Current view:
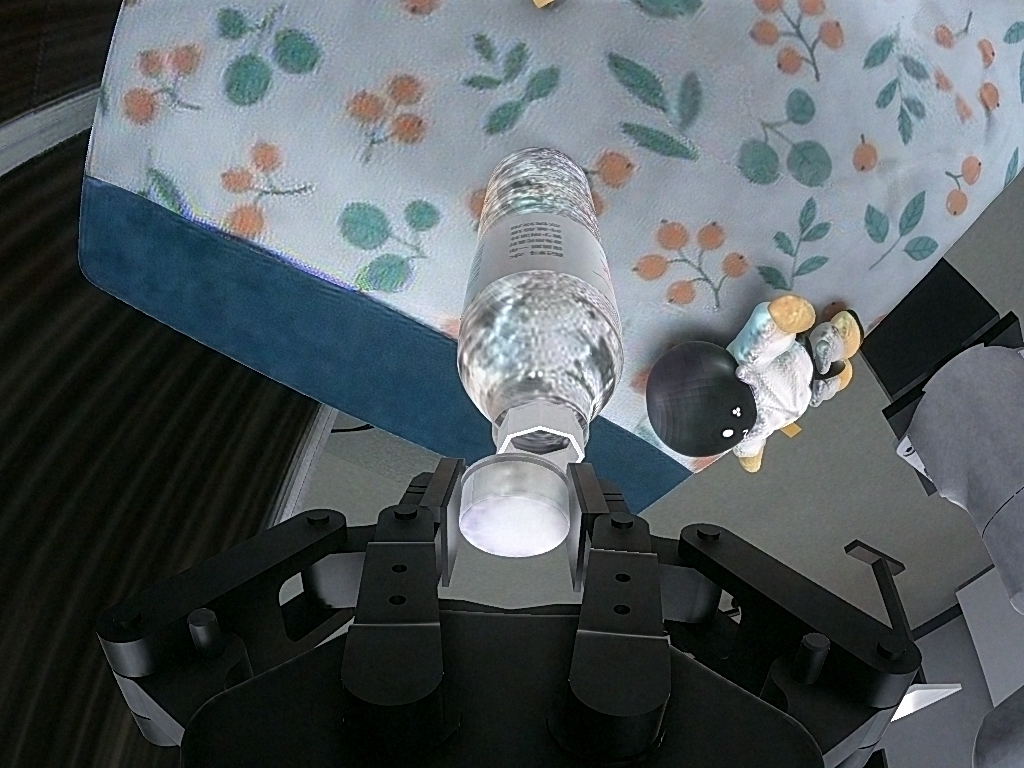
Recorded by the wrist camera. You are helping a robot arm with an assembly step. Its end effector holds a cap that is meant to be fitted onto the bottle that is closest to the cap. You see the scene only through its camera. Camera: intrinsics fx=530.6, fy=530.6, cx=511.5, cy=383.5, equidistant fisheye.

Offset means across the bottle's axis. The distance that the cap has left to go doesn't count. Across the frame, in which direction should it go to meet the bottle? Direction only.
right
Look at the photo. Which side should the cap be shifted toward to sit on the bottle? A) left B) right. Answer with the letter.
B
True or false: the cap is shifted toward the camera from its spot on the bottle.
False
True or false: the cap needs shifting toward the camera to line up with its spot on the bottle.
True
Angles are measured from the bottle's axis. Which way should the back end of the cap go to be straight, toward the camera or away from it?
Away from the camera, by 1.7°.
